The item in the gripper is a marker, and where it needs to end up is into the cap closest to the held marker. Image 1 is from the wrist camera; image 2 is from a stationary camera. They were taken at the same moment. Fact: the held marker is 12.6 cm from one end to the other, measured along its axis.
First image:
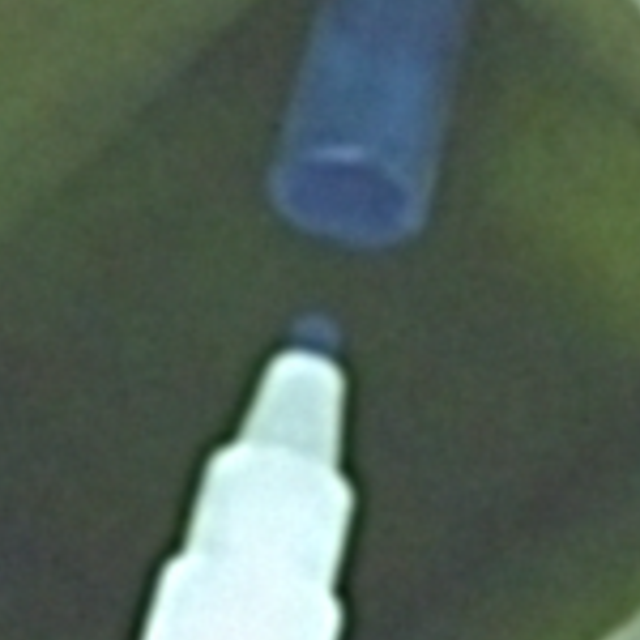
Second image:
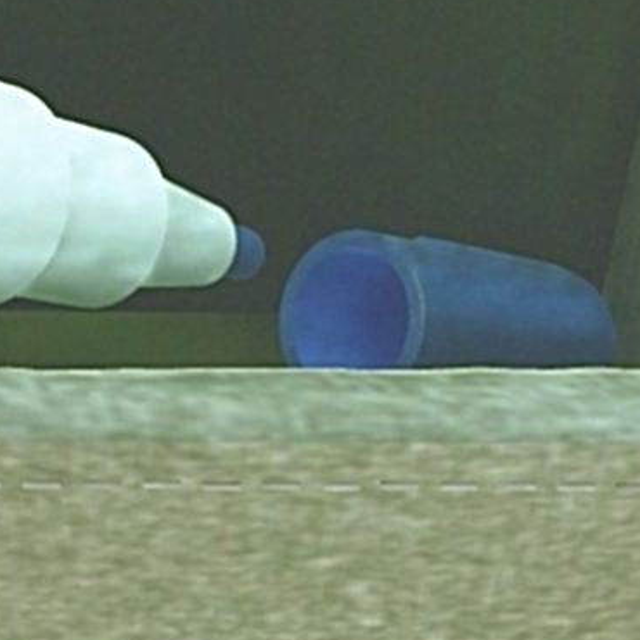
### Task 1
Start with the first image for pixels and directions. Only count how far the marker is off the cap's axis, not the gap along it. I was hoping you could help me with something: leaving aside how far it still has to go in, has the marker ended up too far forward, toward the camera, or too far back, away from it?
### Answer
forward
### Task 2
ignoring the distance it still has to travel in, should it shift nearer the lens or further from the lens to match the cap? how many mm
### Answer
further from the lens, 5.3 mm
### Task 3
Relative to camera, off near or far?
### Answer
Near
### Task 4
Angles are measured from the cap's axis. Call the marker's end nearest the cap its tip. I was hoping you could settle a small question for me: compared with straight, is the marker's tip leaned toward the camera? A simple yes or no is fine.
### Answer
No
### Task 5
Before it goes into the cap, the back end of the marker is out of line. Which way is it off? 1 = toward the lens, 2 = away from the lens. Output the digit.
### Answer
1
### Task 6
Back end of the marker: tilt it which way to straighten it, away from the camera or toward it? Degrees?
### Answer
Away from the camera, 3°
